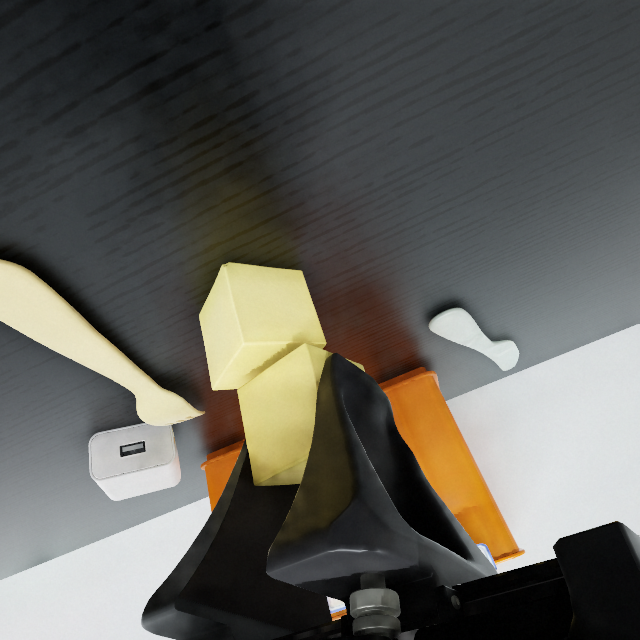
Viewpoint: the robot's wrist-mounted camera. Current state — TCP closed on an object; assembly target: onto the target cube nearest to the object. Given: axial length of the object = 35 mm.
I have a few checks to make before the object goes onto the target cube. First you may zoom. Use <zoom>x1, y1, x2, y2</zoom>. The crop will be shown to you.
<zoom>120, 230, 410, 520</zoom>
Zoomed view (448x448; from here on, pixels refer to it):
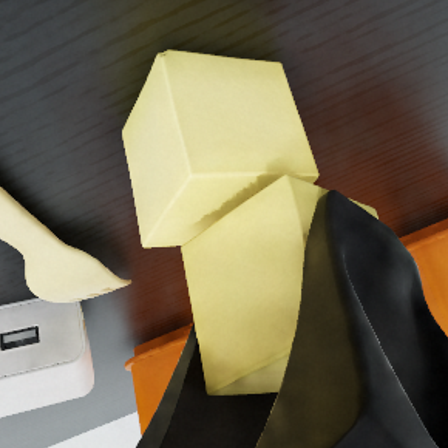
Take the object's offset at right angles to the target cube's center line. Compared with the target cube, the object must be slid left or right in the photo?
Left
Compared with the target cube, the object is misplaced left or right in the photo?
Right
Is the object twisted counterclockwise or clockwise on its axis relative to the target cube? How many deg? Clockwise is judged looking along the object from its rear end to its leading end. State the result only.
Clockwise, 20 degrees
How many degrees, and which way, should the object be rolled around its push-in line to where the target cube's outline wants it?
20° counterclockwise.
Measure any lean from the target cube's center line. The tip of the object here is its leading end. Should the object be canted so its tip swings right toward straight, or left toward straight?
Left
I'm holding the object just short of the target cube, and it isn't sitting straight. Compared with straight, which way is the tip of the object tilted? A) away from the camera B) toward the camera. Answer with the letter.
A
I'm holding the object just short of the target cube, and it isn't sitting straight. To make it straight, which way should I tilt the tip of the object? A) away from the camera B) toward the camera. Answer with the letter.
B
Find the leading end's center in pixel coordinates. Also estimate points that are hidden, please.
x=280, y=226
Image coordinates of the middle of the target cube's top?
x=230, y=214
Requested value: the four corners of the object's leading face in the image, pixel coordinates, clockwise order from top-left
x=179, y=245, x=284, y=171, x=375, y=207, x=276, y=268
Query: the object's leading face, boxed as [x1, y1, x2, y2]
[179, 171, 375, 268]
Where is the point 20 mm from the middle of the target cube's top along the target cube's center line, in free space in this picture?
x=251, y=291
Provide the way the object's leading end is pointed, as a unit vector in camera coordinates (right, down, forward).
[-0.24, -0.80, 0.56]
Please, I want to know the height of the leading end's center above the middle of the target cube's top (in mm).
6.8 mm
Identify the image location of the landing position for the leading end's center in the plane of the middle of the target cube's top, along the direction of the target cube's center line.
x=272, y=201
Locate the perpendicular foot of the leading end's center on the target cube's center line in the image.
x=237, y=239
